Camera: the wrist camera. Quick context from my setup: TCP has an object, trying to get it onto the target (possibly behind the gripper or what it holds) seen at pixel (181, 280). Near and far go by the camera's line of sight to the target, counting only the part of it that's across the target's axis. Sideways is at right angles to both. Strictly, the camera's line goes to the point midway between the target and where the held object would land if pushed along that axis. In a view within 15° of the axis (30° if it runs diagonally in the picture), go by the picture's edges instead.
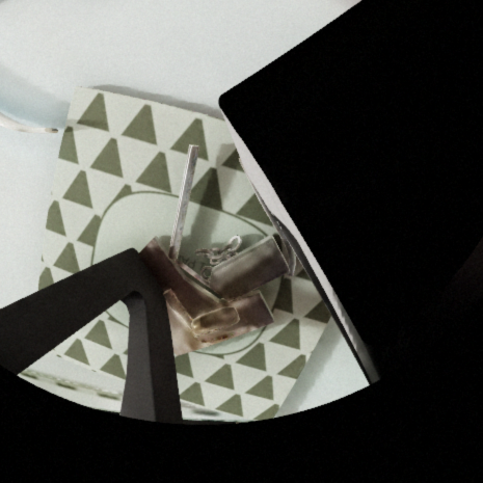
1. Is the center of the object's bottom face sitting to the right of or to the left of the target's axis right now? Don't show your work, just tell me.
right
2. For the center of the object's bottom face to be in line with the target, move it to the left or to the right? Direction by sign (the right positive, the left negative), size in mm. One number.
-5.9
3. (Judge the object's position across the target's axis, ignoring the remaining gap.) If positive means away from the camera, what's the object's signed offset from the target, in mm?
-7.6 mm
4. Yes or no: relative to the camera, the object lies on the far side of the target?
No
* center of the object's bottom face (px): (209, 265)
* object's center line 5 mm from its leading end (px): (207, 272)
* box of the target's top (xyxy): [33, 79, 391, 427]
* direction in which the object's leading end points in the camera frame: [0.12, -0.26, 0.96]
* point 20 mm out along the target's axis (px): (166, 311)
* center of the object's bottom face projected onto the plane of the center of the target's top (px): (209, 264)
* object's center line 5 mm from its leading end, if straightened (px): (207, 272)
